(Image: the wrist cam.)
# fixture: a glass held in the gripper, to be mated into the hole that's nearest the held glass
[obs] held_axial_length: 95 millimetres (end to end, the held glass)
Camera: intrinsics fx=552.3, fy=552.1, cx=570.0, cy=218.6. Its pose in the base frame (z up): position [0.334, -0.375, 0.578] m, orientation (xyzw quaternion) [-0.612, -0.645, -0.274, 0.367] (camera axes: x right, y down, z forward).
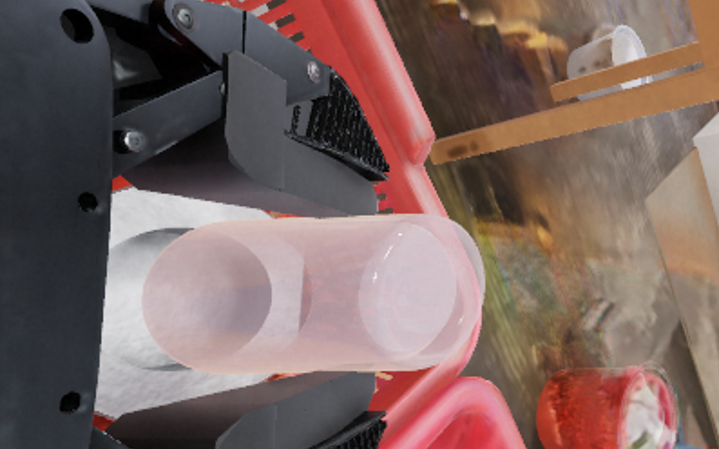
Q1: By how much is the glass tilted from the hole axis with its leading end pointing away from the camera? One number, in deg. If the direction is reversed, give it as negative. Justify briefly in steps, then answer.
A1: Leading end at (239, 295)
50 mm back along its center line: (334, 294)
If it were straight, that would be at (310, 293)
The difference has a component of 25.3 px farther from the camera
At about 2.88 px/mm, that's 25.3 / 2.88 = 8.8 mm
Its tail end leans asin(8.8 / 50) = 10° that way, so its leading end points closer to the camera
Final answer: -10

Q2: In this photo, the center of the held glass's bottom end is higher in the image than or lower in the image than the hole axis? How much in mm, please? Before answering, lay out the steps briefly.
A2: Leading end at (239, 295), hole at (186, 297)
Gap along the axis ≈ 39.2 mm
Pushed straight in, it lands at (196, 296)
Its miss has a component of 0.7 px up in the image
Scale that way ≈ 2.44 px/mm
Offset = 0.7 / 2.44 = 0.3 mm
Final answer: higher, 0.3 mm

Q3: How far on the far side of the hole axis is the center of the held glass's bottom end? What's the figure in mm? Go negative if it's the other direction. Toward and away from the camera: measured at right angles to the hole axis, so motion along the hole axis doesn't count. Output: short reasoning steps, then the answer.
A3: Leading end at (239, 295), hole at (186, 297)
Gap along the axis ≈ 39.2 mm
Pushed straight in, it lands at (196, 296)
Its miss has a component of 9.1 px farther from the camera
Scale that way ≈ 2.76 px/mm
Offset = 9.1 / 2.76 = 3.3 mm
Final answer: 3.3

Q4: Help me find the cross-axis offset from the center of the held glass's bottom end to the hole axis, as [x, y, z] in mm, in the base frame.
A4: [0.4, -3.3, 0.0]

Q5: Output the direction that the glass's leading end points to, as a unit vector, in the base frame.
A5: [-0.01, -0.18, -0.98]

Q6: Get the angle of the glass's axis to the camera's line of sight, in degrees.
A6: 33°

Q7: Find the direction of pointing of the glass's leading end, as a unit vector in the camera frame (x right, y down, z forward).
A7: [-0.90, 0.07, 0.43]

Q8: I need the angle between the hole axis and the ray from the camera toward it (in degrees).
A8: 19°

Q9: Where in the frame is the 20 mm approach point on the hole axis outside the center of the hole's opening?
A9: (207, 297)

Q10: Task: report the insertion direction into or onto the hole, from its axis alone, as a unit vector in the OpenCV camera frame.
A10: [-0.81, 0.10, 0.58]
